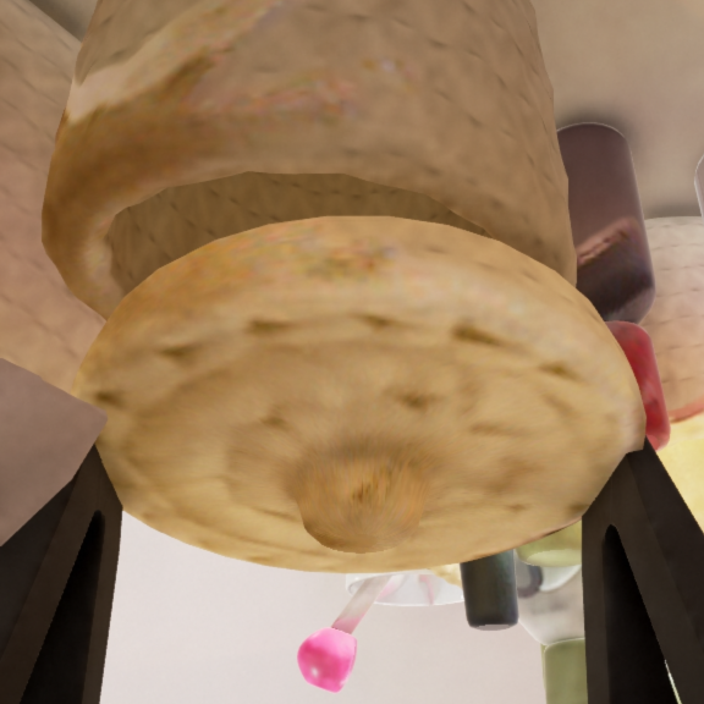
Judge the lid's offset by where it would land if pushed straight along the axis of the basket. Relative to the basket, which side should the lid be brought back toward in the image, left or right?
Left
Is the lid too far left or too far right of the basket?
right
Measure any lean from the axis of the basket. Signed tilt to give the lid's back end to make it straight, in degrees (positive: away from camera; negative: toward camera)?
+6°
